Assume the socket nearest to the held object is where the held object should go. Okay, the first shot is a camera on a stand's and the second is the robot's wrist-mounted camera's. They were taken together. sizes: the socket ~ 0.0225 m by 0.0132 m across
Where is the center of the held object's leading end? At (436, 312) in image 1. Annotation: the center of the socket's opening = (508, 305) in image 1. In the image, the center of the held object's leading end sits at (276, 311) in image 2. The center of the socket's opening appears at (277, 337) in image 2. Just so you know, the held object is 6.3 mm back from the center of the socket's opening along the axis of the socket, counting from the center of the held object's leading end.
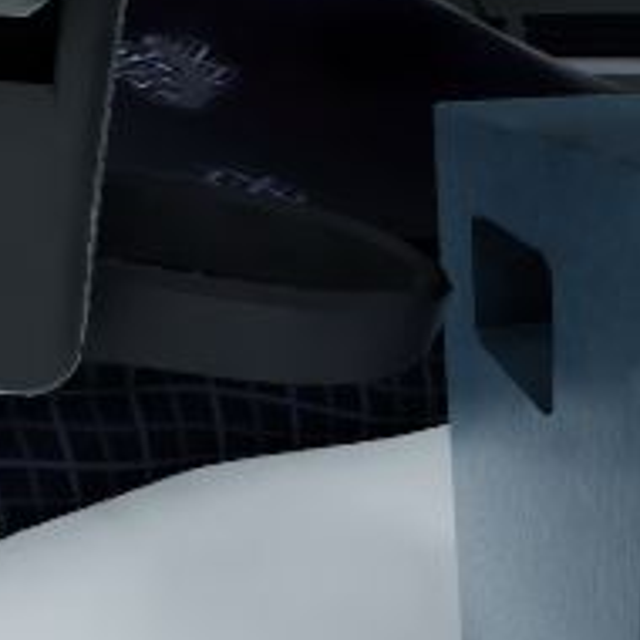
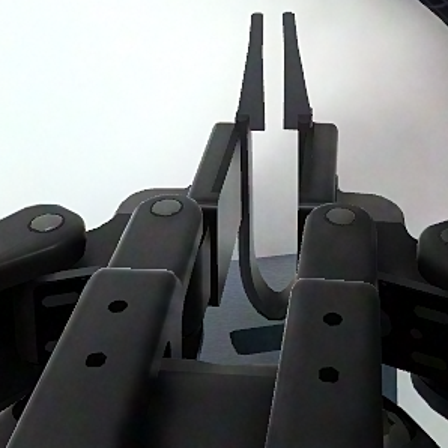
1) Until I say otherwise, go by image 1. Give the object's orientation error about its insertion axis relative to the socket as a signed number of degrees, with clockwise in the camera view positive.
20°

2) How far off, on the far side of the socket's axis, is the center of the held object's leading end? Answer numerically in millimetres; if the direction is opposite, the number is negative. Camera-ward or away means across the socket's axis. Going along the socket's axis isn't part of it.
-0.3

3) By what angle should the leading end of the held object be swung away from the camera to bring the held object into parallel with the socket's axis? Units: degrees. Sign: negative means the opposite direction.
-11

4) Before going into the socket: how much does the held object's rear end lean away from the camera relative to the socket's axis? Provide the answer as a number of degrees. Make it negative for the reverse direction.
-11

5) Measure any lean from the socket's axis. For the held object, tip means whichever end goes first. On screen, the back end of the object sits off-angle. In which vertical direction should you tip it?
Down

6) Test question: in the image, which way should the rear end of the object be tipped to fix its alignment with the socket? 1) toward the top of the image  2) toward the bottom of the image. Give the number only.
2
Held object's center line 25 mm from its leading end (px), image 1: (135, 261)
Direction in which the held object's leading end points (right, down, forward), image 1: [0.89, 0.12, 0.43]
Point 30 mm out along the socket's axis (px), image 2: (276, 211)
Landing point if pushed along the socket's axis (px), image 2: (276, 337)
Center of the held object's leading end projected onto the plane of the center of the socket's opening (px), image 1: (508, 303)
